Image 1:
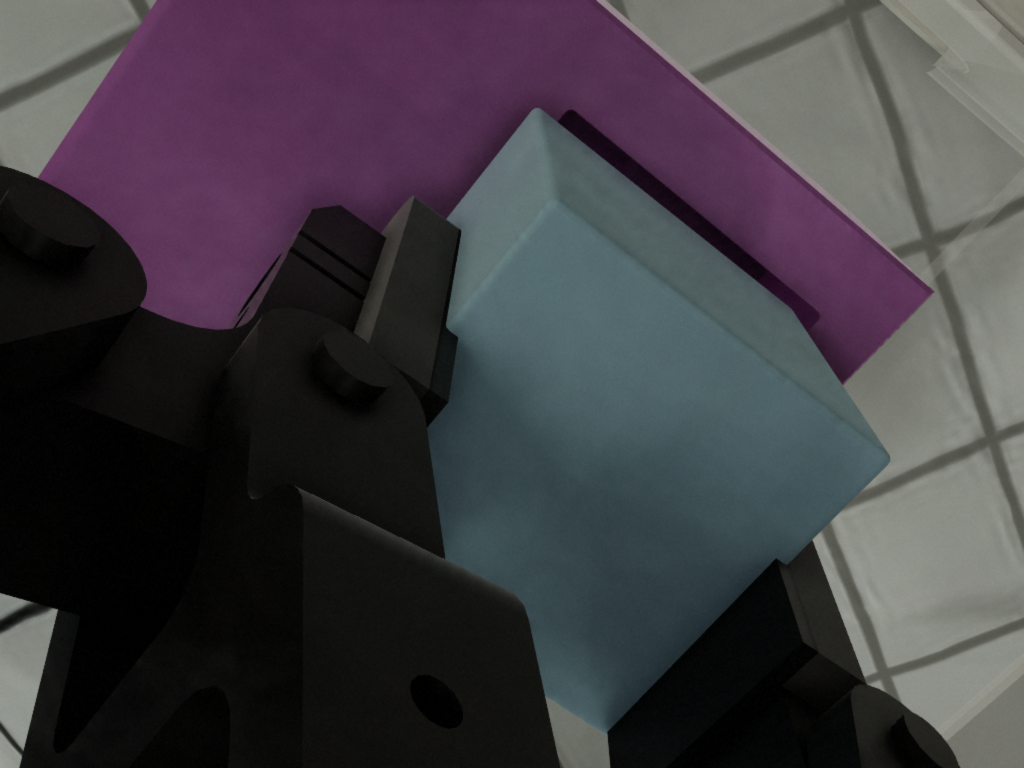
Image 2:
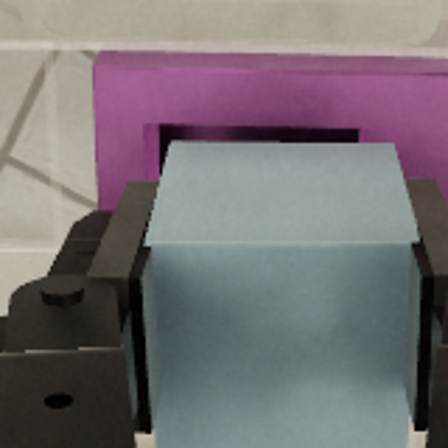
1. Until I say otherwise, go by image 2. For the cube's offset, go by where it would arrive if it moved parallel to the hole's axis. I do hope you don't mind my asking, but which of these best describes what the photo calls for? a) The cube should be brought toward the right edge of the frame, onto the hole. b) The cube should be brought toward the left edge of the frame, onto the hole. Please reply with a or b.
b
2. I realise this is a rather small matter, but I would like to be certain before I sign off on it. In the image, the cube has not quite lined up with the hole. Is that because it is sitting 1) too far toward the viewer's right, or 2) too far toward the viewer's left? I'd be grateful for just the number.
1
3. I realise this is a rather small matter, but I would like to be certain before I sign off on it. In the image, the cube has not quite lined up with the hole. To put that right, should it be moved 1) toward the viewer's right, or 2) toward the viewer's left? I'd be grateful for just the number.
2
